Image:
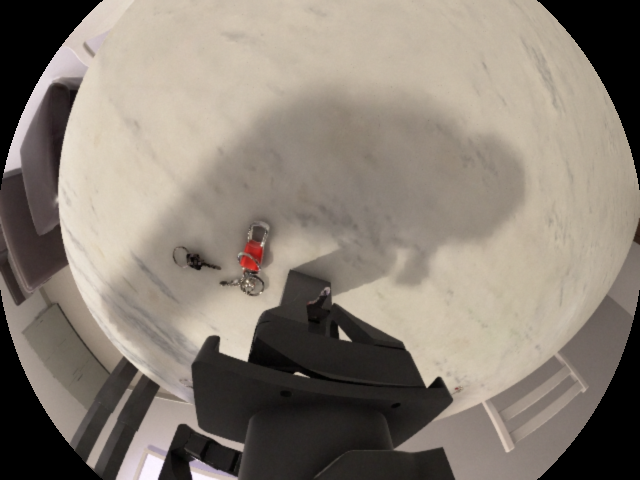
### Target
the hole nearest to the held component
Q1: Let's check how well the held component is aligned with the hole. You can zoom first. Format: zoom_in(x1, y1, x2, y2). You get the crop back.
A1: zoom_in(260, 260, 360, 360)
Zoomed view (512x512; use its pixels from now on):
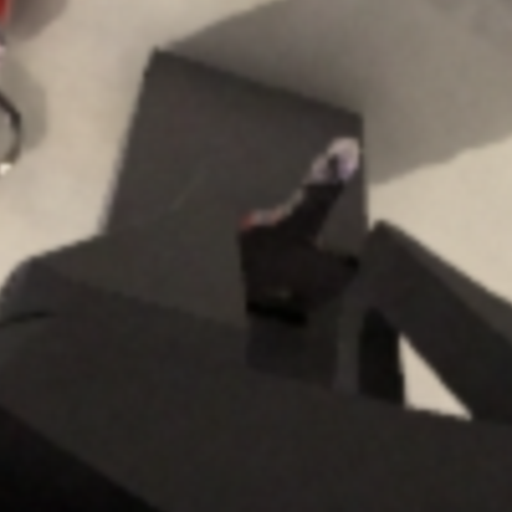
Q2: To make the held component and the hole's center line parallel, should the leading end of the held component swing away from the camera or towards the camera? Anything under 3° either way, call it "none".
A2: Towards
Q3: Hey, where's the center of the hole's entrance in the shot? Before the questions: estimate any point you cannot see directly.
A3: [231, 300]
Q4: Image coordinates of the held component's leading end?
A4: [252, 296]
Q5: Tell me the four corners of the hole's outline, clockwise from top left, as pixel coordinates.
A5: [155, 269], [308, 314], [308, 329], [152, 283]
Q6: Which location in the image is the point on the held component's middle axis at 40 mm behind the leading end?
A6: [336, 169]
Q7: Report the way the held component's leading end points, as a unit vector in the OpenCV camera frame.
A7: [-0.31, 0.69, 0.66]
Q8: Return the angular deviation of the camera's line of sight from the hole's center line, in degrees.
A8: 50°
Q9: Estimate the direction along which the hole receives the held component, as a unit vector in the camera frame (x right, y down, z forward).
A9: [-0.35, 0.87, 0.35]
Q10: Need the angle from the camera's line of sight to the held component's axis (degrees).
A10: 30°
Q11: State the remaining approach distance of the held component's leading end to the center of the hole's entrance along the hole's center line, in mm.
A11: 2.4 mm
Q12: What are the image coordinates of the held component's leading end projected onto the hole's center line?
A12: [236, 289]
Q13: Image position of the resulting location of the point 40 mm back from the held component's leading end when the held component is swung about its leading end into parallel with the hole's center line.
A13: [344, 98]
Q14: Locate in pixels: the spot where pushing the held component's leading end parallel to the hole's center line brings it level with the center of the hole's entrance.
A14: [247, 306]
